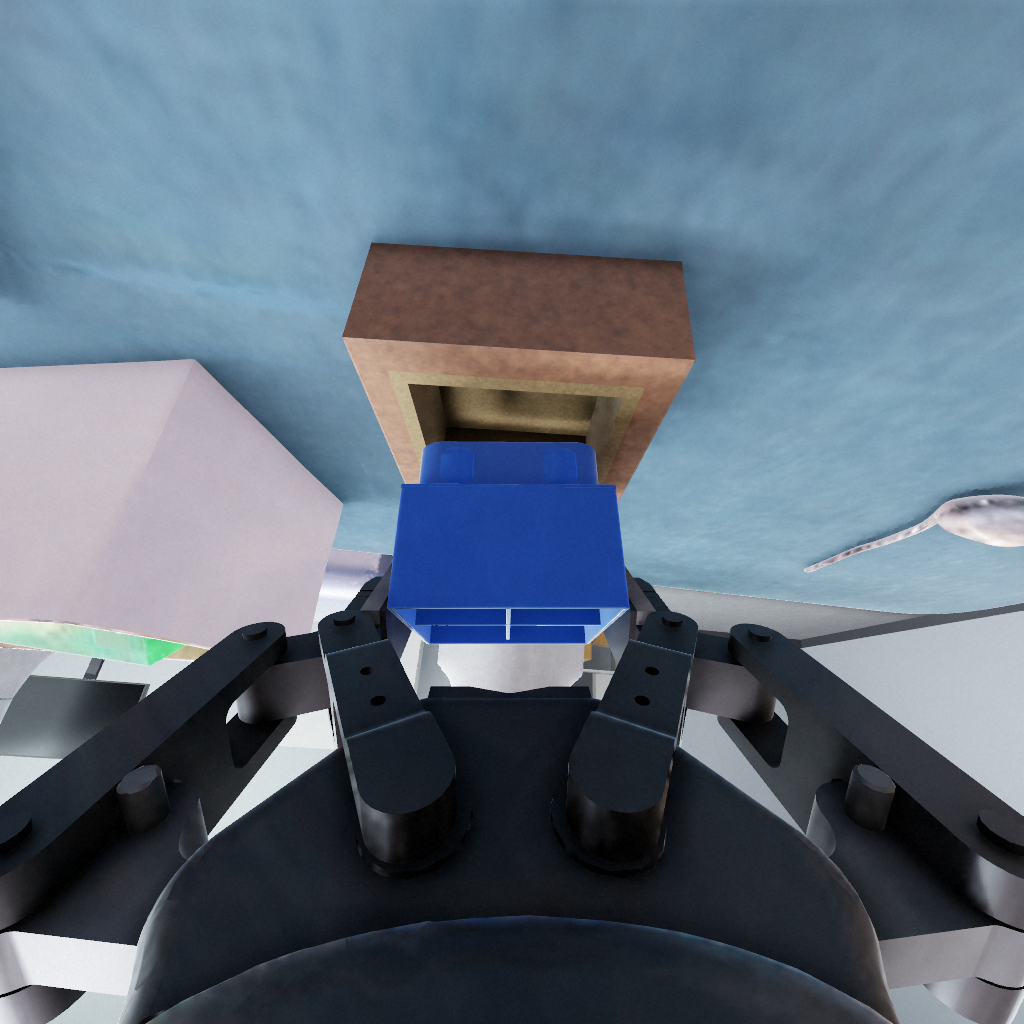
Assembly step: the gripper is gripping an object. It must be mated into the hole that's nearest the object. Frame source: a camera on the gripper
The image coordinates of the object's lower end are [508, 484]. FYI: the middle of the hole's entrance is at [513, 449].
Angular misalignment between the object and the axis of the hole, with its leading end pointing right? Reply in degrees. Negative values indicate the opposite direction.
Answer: -4
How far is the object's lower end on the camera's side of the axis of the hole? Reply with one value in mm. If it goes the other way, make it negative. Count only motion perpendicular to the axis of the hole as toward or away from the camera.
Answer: -4
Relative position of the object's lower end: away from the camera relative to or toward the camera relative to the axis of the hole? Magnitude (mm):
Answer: Away, 4 mm
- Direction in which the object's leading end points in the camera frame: [0.00, -0.91, 0.42]
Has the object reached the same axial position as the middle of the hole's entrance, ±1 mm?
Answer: No
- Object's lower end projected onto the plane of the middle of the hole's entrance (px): [510, 455]
